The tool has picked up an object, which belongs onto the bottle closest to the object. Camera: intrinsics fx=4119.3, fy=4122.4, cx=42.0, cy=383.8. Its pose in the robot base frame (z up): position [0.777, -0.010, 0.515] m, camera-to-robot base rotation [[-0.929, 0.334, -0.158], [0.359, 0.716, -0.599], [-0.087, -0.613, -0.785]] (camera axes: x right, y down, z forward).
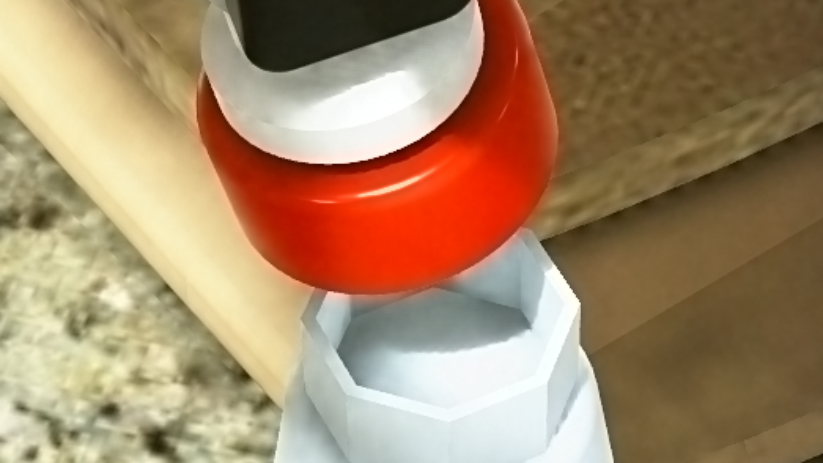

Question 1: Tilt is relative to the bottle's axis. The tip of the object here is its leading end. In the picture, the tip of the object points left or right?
right
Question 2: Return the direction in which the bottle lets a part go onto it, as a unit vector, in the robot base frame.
[0.00, 0.00, -1.00]
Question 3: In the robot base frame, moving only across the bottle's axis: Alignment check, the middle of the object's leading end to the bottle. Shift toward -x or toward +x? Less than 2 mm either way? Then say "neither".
neither
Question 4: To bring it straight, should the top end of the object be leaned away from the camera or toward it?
Lean it 4 degrees away from the camera.
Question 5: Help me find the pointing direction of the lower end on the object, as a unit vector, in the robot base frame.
[-0.21, 0.01, -0.98]
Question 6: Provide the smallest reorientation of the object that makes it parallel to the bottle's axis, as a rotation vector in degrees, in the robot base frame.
[-1, -12, 0]
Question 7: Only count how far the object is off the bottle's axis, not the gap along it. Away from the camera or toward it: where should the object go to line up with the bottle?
Toward it
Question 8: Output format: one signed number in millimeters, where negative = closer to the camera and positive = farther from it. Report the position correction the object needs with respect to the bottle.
-9
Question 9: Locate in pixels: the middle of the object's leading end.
(392, 155)
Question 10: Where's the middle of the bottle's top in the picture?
(439, 310)
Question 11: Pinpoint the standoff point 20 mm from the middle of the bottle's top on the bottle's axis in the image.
(437, 179)
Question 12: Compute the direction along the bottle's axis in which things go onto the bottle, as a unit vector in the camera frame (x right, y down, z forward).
[0.09, 0.61, 0.79]
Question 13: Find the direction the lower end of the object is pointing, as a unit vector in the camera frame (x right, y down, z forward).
[0.29, 0.53, 0.80]
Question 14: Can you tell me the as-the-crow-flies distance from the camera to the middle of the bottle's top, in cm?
41.2 cm
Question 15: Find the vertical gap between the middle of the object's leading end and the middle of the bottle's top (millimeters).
13 mm
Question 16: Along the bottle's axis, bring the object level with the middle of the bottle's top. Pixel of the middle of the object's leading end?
(394, 242)
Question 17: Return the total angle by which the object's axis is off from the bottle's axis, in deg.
12°
